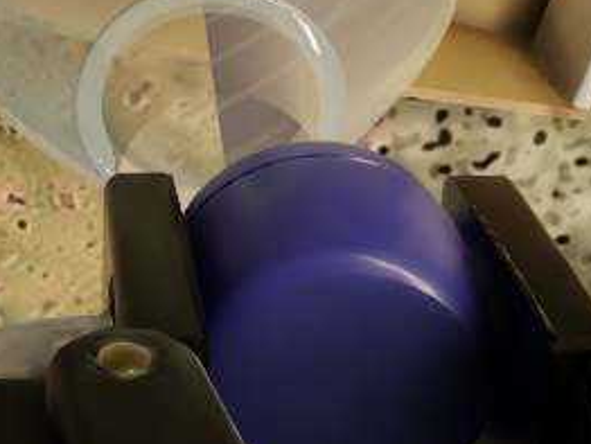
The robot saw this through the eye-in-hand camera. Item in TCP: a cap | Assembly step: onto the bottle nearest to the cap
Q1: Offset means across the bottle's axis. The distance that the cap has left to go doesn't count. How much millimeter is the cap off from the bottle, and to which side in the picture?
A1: 7.8 mm to the right
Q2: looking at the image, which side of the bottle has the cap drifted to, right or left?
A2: right
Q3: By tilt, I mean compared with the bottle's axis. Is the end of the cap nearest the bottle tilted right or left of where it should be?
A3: left
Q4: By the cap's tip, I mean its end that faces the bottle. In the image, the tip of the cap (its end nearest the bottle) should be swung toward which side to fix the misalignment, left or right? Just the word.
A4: right
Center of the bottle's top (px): (220, 186)
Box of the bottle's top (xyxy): [118, 95, 324, 272]
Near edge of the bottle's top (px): (204, 95)
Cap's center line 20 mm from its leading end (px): (340, 381)
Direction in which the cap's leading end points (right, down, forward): [0.02, -0.35, 0.94]
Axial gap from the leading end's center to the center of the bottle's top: 15.0 mm
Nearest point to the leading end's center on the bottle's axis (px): (231, 262)
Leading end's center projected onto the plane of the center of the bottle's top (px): (292, 185)
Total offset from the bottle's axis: 7.9 mm
